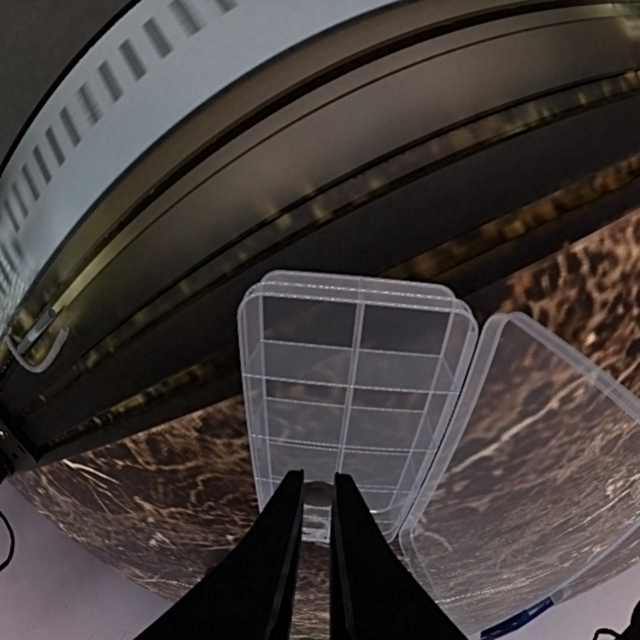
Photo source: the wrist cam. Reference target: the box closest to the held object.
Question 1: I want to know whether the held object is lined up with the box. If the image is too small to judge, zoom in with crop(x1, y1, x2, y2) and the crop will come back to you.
crop(220, 320, 480, 580)
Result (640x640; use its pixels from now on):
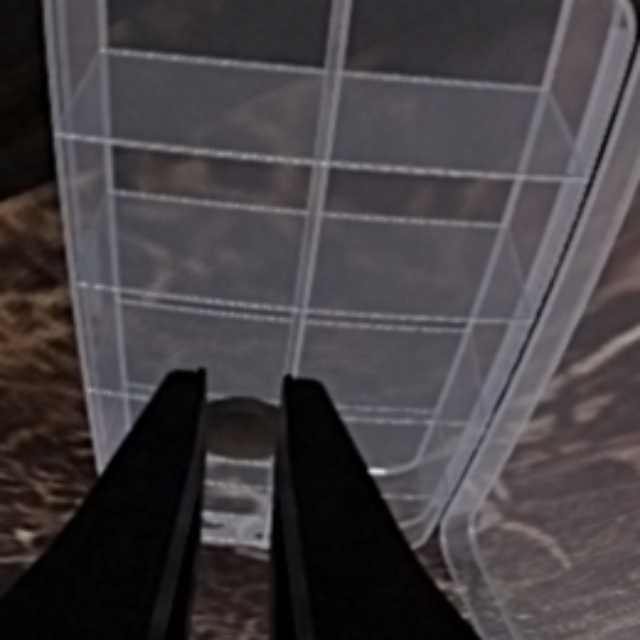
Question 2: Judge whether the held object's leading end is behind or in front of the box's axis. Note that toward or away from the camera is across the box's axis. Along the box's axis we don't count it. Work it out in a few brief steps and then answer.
Leading end at x=243, y=415, box at x=186, y=355
Gap along the axis ≈ 10.9 mm
Pushed straight in, it lands at x=250, y=352
Its miss has a component of 12.8 px toward the viewer
Scale that way ≈ 4.3 px/mm
Offset = 12.8 / 4.3 = 3.0 mm
=> in front
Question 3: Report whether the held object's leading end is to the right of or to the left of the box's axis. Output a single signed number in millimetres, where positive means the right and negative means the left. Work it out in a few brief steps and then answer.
Leading end at x=243, y=415, box at x=186, y=355
Gap along the axis ≈ 10.9 mm
Pushed straight in, it lands at x=250, y=352
Its miss has a component of 62.7 px to the right
Scale that way ≈ 7.18 px/mm
Offset = 62.7 / 7.18 = 8.7 mm
=> 8.7
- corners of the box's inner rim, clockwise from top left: x=76, y=284, x=301, y=312, x=285, y=413, x=89, y=388
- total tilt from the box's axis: 2 deg
